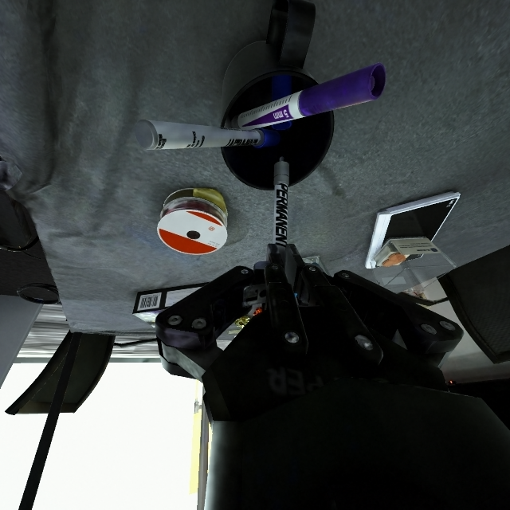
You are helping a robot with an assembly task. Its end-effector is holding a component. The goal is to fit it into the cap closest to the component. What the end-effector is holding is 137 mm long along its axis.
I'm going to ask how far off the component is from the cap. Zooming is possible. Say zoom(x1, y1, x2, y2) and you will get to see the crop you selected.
zoom(220, 110, 330, 220)
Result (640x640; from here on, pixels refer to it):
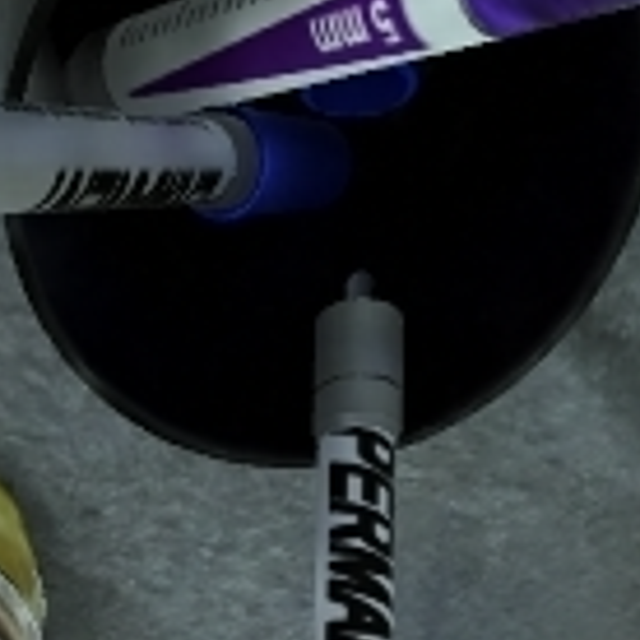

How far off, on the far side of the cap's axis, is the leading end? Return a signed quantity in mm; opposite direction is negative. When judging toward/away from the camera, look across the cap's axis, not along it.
5

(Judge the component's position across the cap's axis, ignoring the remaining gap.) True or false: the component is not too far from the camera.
False

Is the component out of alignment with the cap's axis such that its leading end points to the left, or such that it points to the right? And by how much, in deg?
right, 1°

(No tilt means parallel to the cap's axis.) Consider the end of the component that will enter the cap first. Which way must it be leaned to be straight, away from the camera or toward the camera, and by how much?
Toward the camera, 12°

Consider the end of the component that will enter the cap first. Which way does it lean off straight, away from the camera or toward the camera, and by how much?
Away from the camera, 12°
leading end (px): (360, 272)
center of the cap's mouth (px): (358, 89)
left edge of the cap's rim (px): (308, 93)
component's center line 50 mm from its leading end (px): (353, 598)
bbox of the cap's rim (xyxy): [308, 62, 408, 114]
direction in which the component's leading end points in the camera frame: [0.03, -0.99, 0.11]
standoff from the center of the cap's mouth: 23 mm
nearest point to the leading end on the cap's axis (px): (357, 260)
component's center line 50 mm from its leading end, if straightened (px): (359, 612)
